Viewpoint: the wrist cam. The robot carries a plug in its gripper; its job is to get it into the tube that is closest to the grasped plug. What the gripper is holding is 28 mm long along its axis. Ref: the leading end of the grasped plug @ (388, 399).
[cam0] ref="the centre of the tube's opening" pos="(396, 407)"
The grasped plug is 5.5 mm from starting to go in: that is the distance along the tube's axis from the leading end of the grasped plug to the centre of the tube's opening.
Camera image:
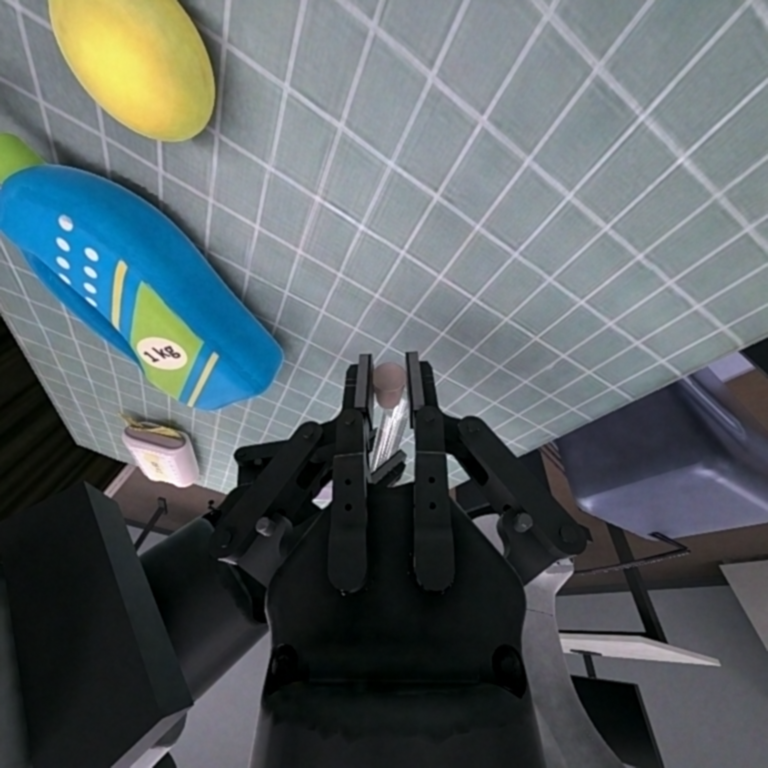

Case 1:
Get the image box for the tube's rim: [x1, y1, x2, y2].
[384, 397, 409, 418]
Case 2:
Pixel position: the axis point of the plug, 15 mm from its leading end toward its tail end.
(388, 387)
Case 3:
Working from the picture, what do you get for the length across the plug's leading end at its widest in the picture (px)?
24
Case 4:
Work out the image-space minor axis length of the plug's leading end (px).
21
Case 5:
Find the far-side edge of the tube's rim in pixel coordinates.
(399, 397)
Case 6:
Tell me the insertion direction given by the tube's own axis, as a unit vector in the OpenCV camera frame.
[-0.13, 0.66, 0.74]
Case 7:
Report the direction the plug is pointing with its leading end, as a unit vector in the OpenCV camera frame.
[0.00, 0.51, 0.86]
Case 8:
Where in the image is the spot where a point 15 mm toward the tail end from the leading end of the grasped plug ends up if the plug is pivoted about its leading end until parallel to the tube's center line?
(392, 383)
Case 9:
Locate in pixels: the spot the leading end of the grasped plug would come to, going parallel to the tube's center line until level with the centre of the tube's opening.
(387, 404)
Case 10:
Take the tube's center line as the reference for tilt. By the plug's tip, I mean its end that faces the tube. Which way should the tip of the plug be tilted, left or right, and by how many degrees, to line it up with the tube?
Left, 5 degrees
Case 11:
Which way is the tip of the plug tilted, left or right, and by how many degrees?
Right, 5 degrees
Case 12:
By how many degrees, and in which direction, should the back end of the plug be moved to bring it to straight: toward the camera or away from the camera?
13°, away from the camera
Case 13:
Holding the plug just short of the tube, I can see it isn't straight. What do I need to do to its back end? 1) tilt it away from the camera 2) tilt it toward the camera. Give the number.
1
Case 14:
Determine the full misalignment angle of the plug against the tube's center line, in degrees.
14
